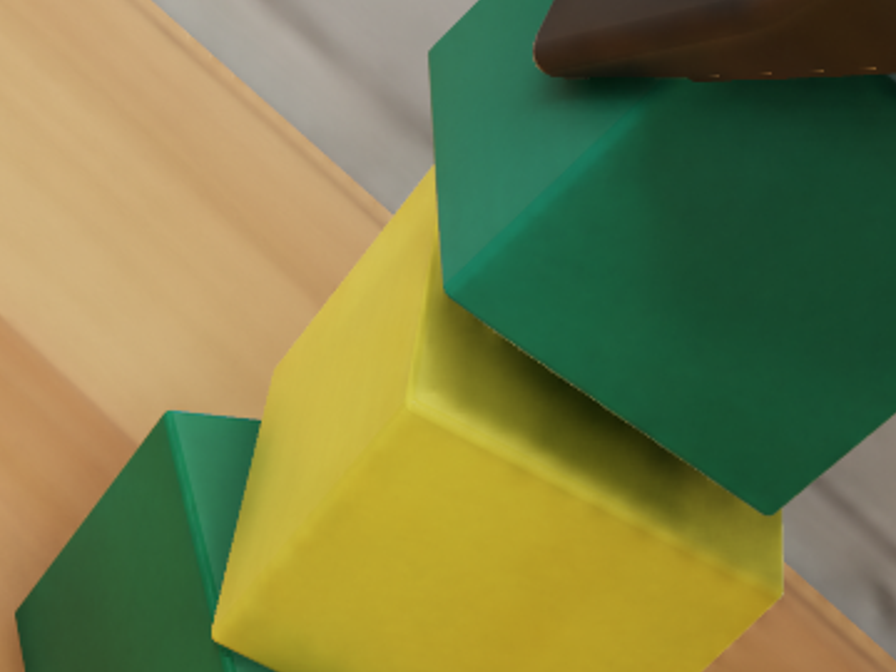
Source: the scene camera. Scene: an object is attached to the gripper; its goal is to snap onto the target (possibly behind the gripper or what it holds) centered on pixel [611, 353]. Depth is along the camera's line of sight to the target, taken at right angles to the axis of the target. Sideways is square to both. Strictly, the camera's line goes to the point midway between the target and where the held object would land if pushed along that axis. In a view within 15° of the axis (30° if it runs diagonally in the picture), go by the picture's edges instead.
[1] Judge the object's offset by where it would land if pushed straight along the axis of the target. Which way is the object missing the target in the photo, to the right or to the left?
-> It's missing it to the left.
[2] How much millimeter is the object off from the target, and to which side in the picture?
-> 4.8 mm to the left
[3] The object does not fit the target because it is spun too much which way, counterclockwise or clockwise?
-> counterclockwise
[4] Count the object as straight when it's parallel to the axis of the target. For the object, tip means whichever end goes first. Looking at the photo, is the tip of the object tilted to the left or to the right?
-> To the left.
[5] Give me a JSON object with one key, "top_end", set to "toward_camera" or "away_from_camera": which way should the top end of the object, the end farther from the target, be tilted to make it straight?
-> {"top_end": "toward_camera"}
